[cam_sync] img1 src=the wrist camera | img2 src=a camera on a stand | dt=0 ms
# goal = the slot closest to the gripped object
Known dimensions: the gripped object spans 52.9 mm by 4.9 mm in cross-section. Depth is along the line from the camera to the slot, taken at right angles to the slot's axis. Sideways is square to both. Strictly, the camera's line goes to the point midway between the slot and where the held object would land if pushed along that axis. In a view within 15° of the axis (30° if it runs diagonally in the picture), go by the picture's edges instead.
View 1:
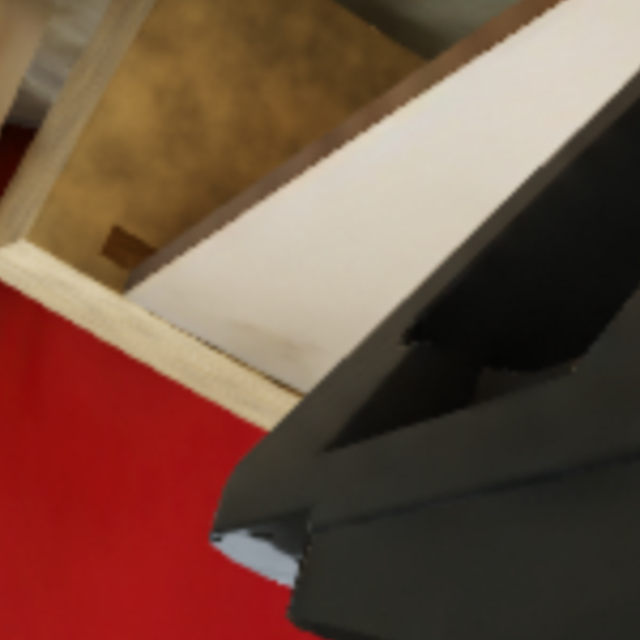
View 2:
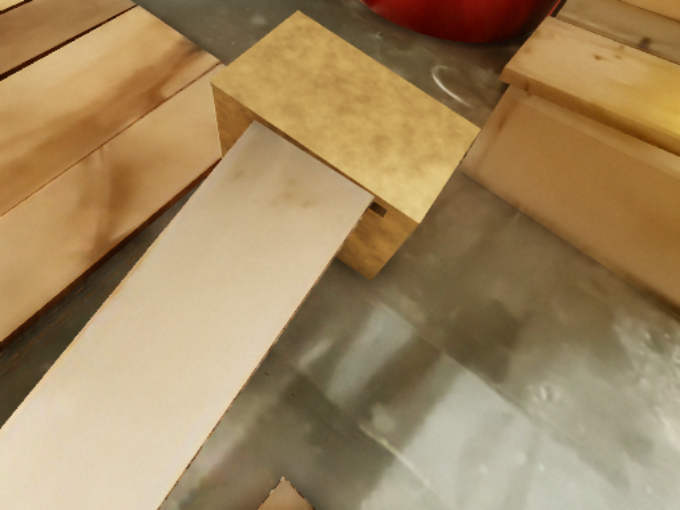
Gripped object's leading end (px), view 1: [260, 356]
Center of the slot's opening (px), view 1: [241, 318]
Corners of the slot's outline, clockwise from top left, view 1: [114, 223], [378, 377], [364, 406], [98, 253]
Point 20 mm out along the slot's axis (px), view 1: [279, 314]
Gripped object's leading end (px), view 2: [314, 159]
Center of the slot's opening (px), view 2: [326, 174]
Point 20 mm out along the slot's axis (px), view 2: [295, 210]
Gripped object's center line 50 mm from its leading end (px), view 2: [231, 270]
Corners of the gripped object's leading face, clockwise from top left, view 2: [254, 119], [376, 194], [374, 199], [256, 126]
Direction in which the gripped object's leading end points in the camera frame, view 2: [0.54, -0.80, 0.25]
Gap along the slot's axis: 0.5 mm
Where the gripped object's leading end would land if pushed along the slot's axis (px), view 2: [315, 158]
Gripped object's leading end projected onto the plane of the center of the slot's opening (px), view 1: [259, 356]
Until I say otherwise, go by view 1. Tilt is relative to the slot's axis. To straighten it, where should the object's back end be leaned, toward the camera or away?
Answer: It should be leaned toward the camera.
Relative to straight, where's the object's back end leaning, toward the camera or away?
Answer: It's leaning away from the camera.
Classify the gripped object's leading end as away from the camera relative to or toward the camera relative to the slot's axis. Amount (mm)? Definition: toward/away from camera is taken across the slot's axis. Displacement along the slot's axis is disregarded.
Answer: Away, 2.6 mm
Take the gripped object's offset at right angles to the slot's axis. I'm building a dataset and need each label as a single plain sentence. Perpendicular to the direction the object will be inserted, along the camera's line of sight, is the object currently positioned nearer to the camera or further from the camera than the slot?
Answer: It is positioned further from the camera.
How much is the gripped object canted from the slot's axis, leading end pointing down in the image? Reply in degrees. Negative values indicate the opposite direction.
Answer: 9.7
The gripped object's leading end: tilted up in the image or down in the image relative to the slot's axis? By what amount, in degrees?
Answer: Down, 9.7°
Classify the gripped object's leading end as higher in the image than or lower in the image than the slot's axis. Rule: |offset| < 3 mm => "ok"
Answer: Lower
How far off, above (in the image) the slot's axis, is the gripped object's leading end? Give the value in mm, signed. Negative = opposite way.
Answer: -6.7
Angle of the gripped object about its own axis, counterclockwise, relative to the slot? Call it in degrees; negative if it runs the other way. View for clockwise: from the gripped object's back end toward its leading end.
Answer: 1.7
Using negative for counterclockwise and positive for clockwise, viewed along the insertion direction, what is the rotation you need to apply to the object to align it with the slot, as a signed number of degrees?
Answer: +1.7°
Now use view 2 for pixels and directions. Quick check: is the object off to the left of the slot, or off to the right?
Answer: It's off to the left.
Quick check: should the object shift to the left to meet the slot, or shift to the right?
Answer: It should shift to the right.
